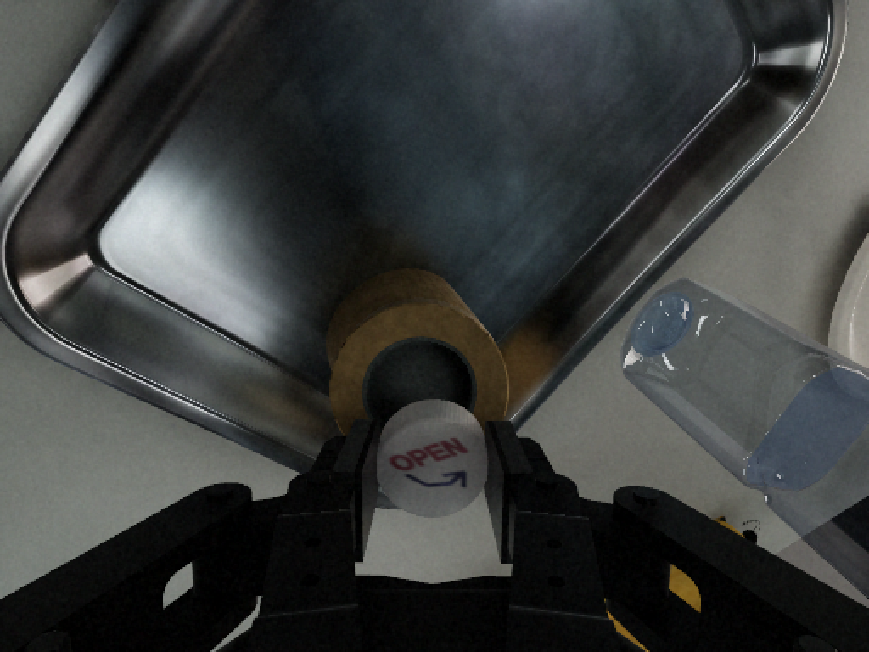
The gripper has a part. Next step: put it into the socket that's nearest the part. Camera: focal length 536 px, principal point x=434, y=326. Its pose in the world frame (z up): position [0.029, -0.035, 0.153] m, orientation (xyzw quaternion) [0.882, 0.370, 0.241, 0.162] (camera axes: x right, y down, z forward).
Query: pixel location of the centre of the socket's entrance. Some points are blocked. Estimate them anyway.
x=419, y=392
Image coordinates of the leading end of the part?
x=432, y=448
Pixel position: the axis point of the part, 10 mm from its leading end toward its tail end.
x=432, y=465
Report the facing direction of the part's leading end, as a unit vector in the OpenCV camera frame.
[0.01, -0.25, 0.97]
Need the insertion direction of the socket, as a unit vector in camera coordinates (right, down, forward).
[-0.01, -0.17, 0.99]
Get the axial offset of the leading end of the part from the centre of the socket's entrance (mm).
12.8
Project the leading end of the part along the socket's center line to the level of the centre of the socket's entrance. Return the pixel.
x=432, y=432
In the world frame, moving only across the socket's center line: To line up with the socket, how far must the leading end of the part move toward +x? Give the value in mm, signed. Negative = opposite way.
-11.3
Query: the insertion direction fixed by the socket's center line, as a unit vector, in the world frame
[0.43, 0.00, -0.90]
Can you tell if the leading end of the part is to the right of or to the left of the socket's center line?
right
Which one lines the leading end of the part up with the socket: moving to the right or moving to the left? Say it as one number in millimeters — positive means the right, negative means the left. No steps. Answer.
-4.1
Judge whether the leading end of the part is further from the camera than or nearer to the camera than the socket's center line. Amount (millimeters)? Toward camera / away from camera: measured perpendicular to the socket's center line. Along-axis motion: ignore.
13.4 mm further
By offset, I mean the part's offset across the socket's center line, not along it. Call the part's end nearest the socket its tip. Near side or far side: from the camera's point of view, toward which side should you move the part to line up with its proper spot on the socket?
Near side
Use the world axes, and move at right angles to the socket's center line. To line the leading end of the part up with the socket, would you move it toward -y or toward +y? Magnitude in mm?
6.3 mm +y
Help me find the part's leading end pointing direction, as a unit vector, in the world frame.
[0.39, 0.07, -0.92]
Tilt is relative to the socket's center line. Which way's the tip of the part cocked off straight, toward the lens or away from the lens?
Toward
